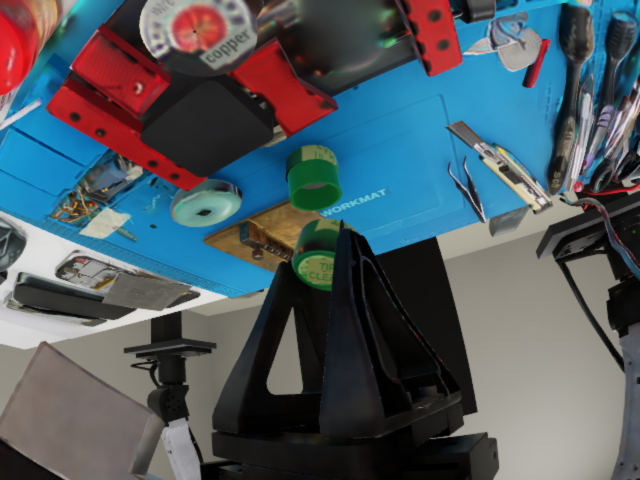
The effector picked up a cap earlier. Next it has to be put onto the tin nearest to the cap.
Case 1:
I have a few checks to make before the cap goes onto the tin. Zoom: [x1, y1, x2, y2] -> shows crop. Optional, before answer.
[240, 130, 410, 300]
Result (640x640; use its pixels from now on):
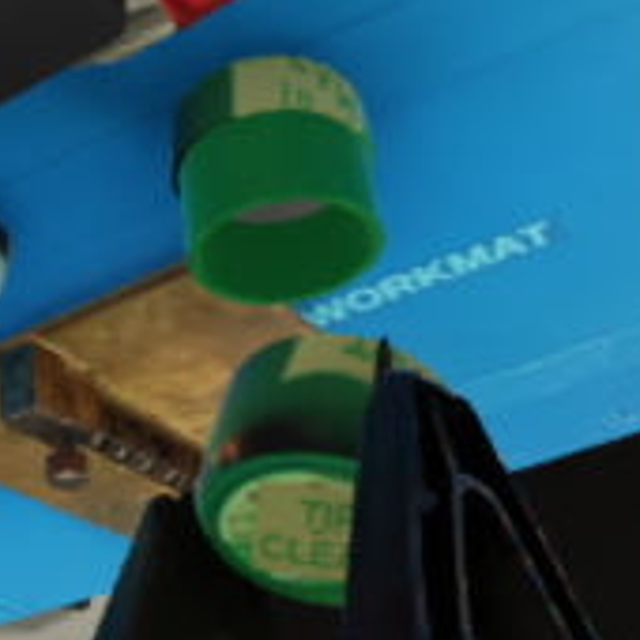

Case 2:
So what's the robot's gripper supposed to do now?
Swing the cap's tail end 16.0 degrees right and 21.8 degrees away from the camera, pivoting on its leading end. Move the cap 3.5 mm left and 0.7 mm away from the camera. Then slide it straight on.
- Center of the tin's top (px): (286, 252)
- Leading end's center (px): (342, 427)
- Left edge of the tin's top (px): (187, 269)
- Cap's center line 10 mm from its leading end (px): (329, 487)
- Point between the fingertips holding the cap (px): (297, 454)
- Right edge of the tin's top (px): (385, 237)
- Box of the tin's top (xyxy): [187, 193, 384, 304]
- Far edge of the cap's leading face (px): (342, 508)
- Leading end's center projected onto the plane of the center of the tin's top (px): (312, 245)
